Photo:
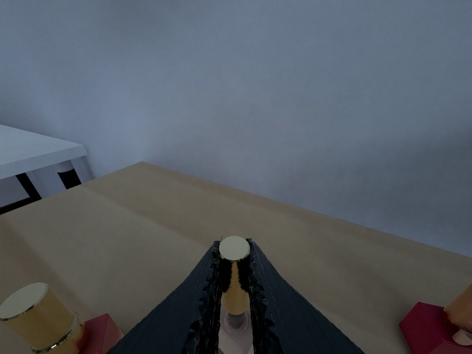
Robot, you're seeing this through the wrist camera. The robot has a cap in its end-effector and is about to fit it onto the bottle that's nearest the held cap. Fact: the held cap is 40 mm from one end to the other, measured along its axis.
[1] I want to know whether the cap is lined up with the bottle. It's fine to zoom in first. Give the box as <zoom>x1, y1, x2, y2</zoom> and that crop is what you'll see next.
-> <zoom>180, 230, 290, 340</zoom>
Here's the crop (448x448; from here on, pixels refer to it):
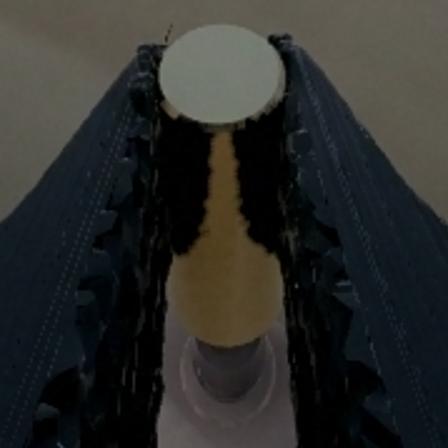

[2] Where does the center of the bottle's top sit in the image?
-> (227, 330)

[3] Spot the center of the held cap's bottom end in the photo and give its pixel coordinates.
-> (227, 276)

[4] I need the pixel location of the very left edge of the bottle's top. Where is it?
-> (193, 330)

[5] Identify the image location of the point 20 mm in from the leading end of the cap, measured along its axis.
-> (223, 183)

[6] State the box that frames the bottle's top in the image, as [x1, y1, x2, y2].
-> [193, 292, 262, 371]

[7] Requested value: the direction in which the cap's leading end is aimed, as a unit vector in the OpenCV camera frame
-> [0.02, 0.89, 0.46]

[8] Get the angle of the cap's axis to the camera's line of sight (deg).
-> 28

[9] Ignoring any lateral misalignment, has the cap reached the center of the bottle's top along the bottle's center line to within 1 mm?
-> No

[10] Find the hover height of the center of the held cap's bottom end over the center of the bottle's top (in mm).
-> 18.2

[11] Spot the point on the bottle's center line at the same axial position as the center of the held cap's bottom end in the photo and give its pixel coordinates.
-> (227, 260)

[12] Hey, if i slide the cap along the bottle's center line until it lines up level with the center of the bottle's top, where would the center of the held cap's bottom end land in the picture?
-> (228, 346)

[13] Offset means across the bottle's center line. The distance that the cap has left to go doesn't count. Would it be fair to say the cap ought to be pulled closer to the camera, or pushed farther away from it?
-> pushed

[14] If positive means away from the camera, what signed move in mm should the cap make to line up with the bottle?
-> +2.0 mm

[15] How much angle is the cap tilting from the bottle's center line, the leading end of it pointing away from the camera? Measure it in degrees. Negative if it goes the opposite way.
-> 0

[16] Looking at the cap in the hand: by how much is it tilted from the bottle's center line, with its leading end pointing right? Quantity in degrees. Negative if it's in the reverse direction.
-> 1
